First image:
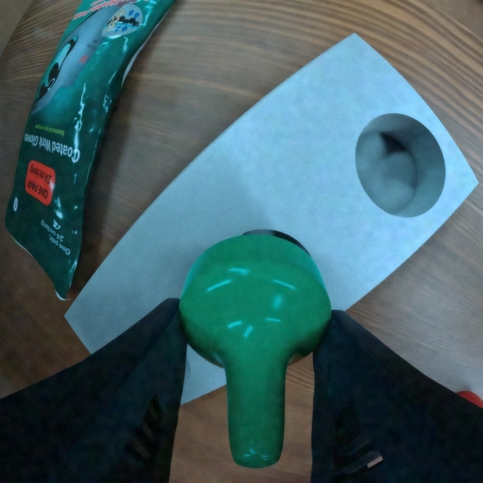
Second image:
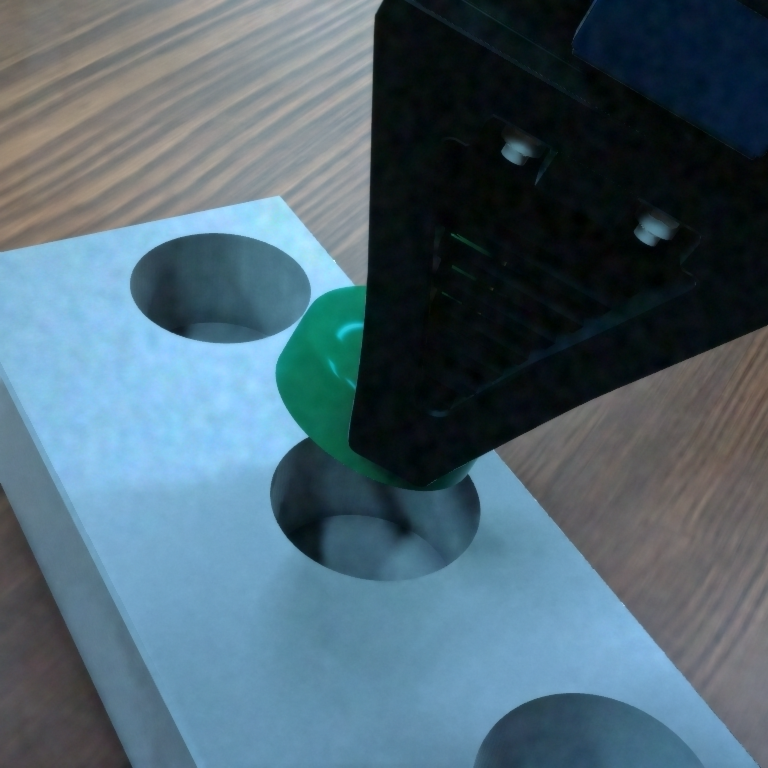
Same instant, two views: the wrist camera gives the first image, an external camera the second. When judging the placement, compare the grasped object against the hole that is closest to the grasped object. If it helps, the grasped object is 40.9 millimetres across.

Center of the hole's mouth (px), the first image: [263, 282]
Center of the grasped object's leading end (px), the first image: [254, 296]
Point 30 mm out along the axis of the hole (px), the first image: [251, 315]
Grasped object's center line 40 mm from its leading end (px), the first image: [255, 428]
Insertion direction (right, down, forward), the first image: [0.20, -0.14, 0.97]
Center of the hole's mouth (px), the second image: [376, 497]
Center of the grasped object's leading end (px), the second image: [376, 410]
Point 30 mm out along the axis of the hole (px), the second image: [396, 385]
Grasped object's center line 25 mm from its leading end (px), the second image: [440, 308]
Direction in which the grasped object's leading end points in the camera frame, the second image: [-0.46, 0.72, 0.52]
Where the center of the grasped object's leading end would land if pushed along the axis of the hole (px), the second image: [361, 495]
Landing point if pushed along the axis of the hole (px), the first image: [263, 275]
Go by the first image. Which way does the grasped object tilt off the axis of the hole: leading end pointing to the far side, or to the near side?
Near side
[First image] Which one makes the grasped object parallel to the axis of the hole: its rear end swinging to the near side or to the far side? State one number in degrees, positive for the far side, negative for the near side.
-14.7
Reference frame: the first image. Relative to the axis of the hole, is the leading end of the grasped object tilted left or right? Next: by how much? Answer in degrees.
Left, 14.5°
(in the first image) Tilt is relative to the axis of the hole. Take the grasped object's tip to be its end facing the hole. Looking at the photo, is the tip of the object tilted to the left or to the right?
To the left.
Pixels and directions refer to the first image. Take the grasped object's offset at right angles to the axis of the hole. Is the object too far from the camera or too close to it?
Too close to the camera, by 2.6 mm.
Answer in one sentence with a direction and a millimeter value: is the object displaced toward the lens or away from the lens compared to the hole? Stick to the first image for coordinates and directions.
It is displaced 2.6 mm toward the lens.
